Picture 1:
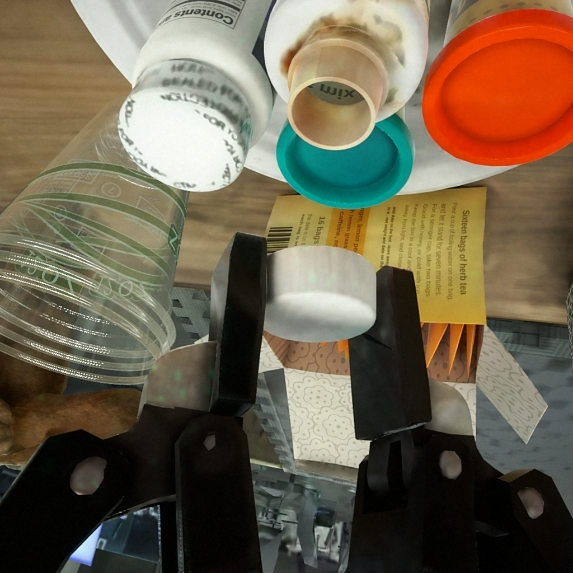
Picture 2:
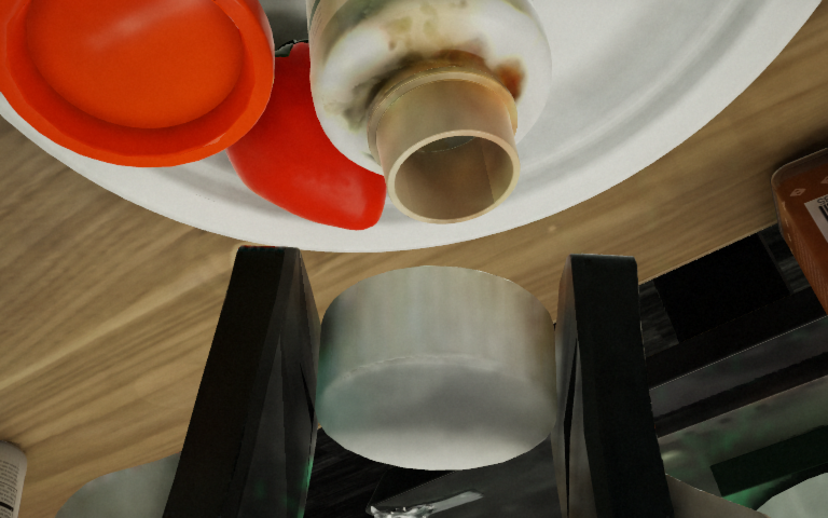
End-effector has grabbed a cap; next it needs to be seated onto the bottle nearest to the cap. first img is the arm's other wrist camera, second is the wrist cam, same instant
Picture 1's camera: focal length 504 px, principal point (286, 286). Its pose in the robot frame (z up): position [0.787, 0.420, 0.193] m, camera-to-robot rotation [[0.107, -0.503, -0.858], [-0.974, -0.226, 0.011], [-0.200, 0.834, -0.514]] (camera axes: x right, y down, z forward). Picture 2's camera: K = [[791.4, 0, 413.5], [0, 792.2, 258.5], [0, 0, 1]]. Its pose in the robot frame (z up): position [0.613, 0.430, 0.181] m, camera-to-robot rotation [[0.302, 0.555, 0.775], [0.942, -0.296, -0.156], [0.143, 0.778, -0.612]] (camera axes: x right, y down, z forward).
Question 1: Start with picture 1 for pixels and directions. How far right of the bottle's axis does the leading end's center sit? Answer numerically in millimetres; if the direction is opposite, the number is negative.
4.4

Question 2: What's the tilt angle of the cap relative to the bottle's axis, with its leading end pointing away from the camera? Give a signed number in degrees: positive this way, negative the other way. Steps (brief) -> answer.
Leading end at (315, 275)
10 mm back along its center line: (314, 315)
If it were straight, that would be at (307, 313)
The difference has a component of 1.4 px away from the camera
At about 2.2 px/mm, that's 1.4 / 2.2 = 0.6 mm
Its back end leans asin(0.6 / 10) = 3° that way, so its leading end points toward the camera
=> -3

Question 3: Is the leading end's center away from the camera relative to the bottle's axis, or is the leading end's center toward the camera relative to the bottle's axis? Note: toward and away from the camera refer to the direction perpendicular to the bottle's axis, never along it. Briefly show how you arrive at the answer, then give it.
Picture 1: leading end at (315, 275), bottle at (330, 116)
Picture 2: leading end at (437, 334), bottle at (454, 181)
Let g be the gap along the axis, d the offset away from picture 1's camera, and s the offset to the right in picture 1
s ≈ 4.4 mm
In picture 1 it looks 33.9 mm out along the axis: 0.64 g + 0.77 d - 0.02 s = 33.9
In picture 2 it looks 16.9 mm out along the axis: 0.74 g - 0.67 d + 0.09 s = 16.9
Solving: g = 35.5 mm, d = 14.6 mm
=> Away

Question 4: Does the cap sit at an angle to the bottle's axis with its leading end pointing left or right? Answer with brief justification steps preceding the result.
Leading end at (315, 275)
10 mm back along its center line: (314, 315)
If it were straight, that would be at (307, 313)
The difference has a component of 7.7 px right
At about 4.61 px/mm, that's 7.7 / 4.61 = 1.7 mm
Its back end leans asin(1.7 / 10) = 10° that way, so its leading end points left
=> Left
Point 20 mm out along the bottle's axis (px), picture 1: (316, 177)
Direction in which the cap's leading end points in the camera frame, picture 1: [0.04, -0.89, 0.46]
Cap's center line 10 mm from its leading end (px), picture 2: (435, 410)
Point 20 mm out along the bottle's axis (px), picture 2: (478, 281)
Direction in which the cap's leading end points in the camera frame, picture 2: [0.04, -0.78, 0.62]
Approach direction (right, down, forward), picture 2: [-0.14, -0.78, 0.61]
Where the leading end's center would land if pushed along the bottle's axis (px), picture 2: (397, 128)
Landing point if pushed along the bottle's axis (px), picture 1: (338, 163)

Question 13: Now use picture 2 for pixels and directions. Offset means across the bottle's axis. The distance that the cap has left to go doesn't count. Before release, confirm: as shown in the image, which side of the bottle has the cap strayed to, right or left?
Left

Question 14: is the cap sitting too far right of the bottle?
no
